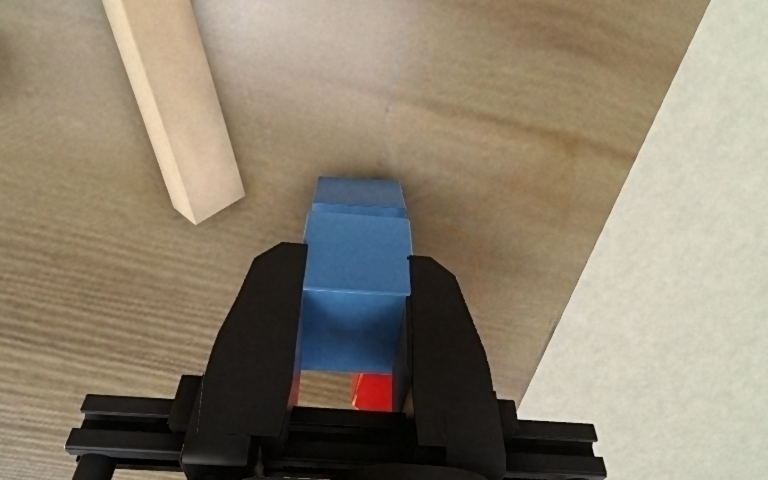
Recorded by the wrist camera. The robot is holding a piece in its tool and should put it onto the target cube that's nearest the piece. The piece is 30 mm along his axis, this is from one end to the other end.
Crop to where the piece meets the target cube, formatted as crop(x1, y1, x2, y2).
crop(200, 50, 530, 380)
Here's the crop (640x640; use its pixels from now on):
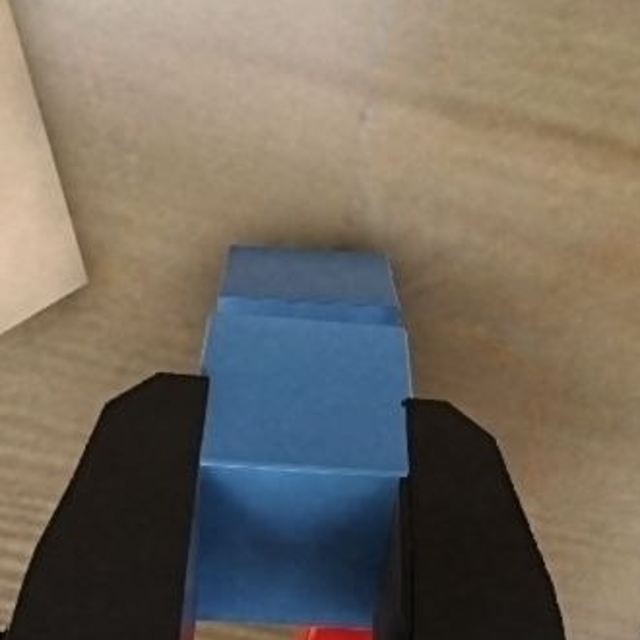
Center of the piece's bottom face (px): [301, 397]
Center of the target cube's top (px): [304, 387]
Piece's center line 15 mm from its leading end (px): [298, 469]
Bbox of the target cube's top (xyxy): [212, 295, 401, 471]
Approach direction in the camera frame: [-0.05, -0.40, 0.91]
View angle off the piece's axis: 39 degrees
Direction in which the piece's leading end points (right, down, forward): [-0.01, -0.61, 0.79]
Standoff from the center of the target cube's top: 18.3 mm
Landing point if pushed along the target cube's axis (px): [301, 349]
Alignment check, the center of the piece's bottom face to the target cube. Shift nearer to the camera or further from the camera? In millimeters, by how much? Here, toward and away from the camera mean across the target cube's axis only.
6.8 mm further
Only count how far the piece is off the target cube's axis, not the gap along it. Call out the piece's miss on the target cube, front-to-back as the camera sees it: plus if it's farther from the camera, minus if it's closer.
-6.8 mm
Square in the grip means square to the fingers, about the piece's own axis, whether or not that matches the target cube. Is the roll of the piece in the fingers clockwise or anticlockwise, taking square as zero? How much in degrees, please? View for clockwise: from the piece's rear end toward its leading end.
0 degrees
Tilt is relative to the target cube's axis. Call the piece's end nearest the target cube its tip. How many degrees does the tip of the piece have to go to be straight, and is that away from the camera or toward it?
14°, away from the camera
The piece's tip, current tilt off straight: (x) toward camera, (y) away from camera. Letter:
x
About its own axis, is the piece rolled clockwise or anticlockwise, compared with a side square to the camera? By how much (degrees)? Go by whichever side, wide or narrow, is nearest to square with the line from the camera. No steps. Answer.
2 degrees clockwise
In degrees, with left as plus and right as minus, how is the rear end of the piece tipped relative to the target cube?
+2°
